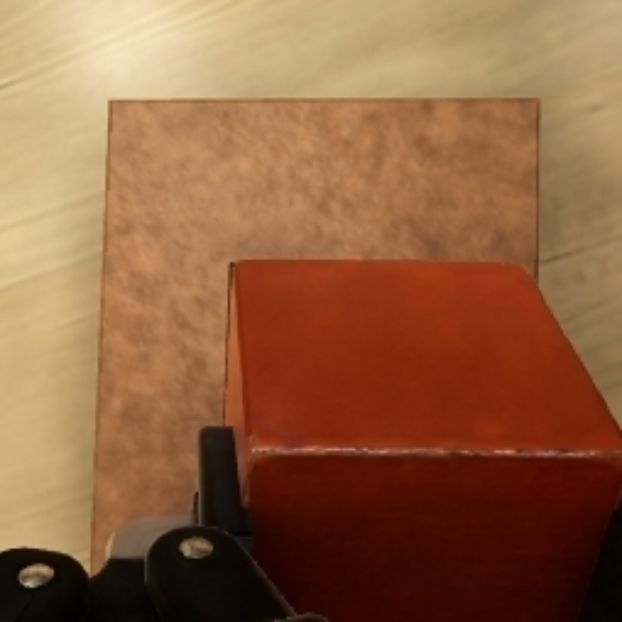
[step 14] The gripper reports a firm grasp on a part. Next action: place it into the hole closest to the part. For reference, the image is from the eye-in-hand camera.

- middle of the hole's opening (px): (336, 374)
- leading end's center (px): (361, 373)
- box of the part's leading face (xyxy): [221, 256, 523, 474]
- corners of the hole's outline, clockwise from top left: (228, 261), (454, 266), (450, 493), (221, 480)
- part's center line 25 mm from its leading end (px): (385, 465)
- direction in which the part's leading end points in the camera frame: [0.01, -0.52, 0.85]
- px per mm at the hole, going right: 4.4
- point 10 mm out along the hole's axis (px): (337, 375)

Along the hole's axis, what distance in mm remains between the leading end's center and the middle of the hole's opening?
Can't tell exactly when looking along the axis: probably 32 to 55 mm. A look from the side would settle it.
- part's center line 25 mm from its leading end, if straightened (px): (369, 377)
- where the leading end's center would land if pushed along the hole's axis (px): (353, 368)

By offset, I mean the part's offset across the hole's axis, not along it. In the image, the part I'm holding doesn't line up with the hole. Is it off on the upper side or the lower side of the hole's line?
upper

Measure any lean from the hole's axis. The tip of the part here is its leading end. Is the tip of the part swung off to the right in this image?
No.

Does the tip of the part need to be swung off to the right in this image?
Yes.

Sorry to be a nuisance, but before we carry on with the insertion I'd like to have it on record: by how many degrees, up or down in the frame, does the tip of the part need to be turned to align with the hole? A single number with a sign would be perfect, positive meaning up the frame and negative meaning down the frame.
-35.5°
